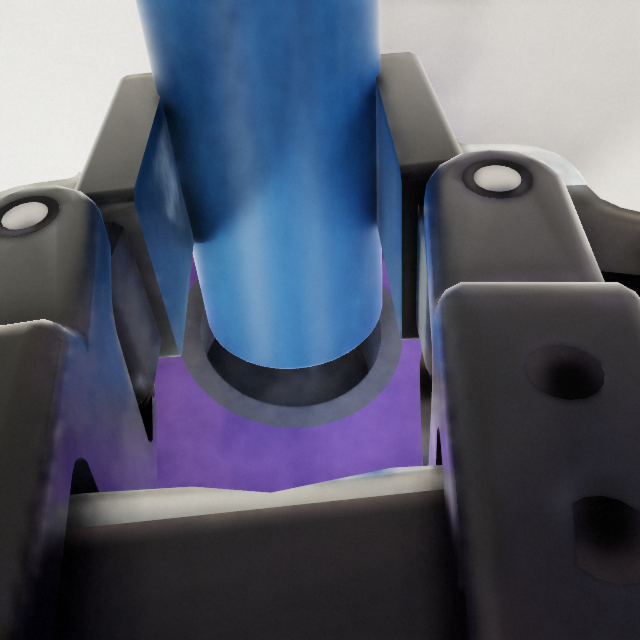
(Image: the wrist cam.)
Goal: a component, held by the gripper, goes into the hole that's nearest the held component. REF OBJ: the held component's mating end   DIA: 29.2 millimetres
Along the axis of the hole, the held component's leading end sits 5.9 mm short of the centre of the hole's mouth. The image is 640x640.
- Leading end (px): x=295, y=308
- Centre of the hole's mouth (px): x=291, y=326
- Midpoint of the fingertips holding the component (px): x=275, y=124
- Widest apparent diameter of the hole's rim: 181 px
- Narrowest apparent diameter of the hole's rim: 149 px
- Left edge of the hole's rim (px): x=201, y=316
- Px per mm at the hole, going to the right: 5.7
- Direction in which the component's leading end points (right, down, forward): [0.06, 0.73, 0.68]
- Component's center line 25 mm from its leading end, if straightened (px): x=307, y=203
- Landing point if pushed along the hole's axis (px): x=293, y=327
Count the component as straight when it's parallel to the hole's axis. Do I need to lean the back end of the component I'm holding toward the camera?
Yes.
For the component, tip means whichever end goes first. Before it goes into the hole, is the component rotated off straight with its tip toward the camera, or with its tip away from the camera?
It's rotated with its tip toward the camera.
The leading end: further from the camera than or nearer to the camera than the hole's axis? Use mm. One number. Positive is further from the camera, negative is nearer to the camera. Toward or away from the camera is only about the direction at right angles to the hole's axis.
-0.2
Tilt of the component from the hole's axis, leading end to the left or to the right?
Right
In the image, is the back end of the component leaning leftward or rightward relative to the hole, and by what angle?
Leftward, 9.6°
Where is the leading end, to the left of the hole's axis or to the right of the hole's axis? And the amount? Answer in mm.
0.2 mm right
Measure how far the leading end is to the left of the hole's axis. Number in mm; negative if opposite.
-0.2
